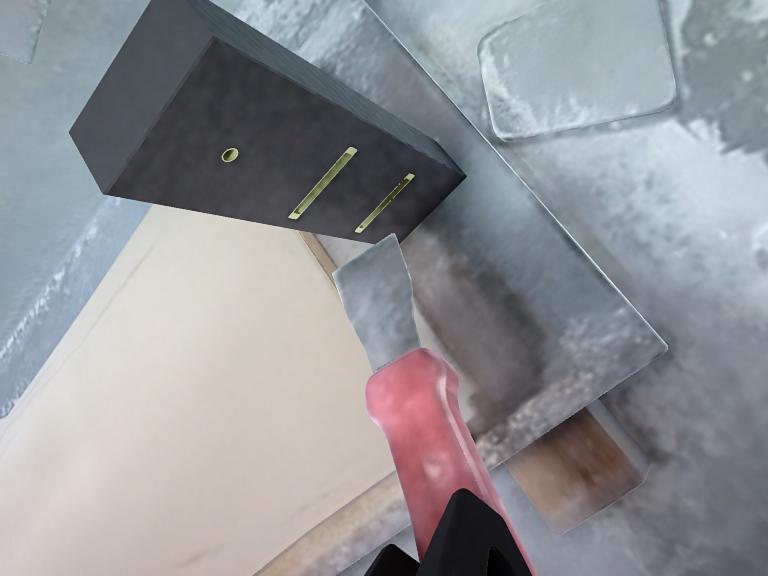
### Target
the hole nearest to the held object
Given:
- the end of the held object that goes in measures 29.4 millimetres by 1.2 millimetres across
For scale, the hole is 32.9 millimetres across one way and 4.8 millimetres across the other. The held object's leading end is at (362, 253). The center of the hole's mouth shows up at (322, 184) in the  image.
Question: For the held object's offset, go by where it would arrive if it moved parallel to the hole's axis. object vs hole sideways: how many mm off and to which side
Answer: 3.3 mm, left
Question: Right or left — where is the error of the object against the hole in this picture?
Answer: Left
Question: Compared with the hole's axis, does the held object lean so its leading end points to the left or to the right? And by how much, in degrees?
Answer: 11° right
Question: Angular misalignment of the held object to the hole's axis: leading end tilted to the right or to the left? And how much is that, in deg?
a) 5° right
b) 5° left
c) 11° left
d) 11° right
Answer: d
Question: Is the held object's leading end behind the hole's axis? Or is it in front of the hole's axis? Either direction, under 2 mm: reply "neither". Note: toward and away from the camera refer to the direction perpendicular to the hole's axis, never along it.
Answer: Behind
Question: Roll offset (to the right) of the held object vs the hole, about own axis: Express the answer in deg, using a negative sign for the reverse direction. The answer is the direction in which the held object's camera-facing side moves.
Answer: 12
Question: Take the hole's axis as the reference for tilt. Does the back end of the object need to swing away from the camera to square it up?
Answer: Yes
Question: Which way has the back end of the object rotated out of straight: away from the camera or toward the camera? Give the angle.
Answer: Toward the camera, 25°
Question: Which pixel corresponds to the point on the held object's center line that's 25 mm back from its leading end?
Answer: (378, 298)
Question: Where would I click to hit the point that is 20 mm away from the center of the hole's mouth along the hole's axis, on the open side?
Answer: (349, 221)
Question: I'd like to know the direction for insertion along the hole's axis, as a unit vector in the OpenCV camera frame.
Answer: [-0.56, -0.76, 0.33]
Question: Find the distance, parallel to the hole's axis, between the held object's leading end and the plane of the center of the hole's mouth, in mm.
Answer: 31.7 mm
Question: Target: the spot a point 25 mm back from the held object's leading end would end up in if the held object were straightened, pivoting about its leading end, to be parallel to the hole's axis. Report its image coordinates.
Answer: (399, 303)
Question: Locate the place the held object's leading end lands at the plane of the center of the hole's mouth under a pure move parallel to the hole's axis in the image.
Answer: (319, 194)
